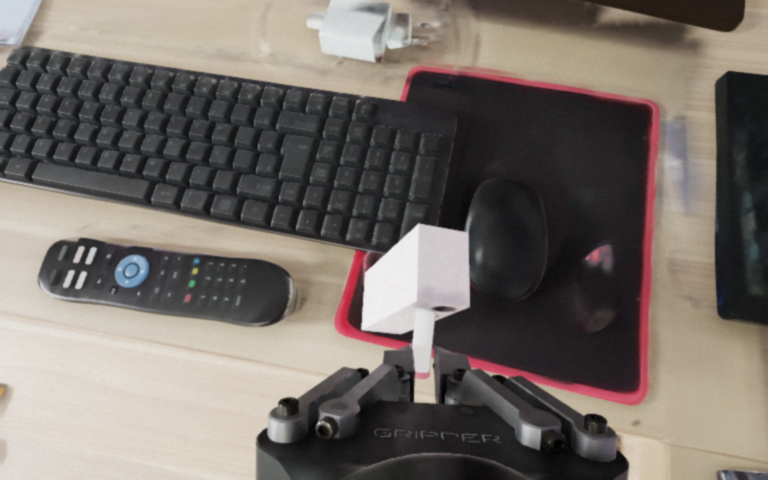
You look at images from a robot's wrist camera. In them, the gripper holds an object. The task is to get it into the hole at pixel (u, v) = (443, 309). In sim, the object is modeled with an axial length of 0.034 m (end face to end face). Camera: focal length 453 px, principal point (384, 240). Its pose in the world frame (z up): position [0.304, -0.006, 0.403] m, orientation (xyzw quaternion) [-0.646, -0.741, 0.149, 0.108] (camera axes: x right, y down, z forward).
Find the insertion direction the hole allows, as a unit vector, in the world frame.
[-1.00, -0.09, 0.00]
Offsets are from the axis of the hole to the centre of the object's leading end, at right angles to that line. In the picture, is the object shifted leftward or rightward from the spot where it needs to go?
It's shifted leftward.
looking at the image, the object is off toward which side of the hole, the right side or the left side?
the left side
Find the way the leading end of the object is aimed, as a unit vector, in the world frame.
[-0.97, -0.02, 0.26]
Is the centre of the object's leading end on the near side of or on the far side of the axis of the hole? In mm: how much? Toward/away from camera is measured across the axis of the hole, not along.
Hard to tell from this view: somewhere between 10.0 mm to the near side and 0.0 mm. I'd look again from closer, or from another side.
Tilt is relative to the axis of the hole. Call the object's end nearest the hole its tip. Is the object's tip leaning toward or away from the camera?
It's leaning toward the camera.
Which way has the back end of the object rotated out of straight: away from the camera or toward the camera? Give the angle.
Away from the camera, 14.8°
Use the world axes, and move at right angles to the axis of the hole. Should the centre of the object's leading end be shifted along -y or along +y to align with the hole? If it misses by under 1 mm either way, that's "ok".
+y
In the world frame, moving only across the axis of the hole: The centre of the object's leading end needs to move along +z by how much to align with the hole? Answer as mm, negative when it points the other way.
-6.4
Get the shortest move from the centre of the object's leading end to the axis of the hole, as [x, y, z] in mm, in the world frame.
[-0.9, 9.6, -6.4]
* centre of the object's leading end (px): (425, 309)
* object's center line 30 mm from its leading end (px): (419, 369)
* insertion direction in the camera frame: [0.05, -0.93, 0.36]
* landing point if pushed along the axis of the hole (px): (425, 305)
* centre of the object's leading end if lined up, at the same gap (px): (443, 312)
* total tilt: 15.7 degrees
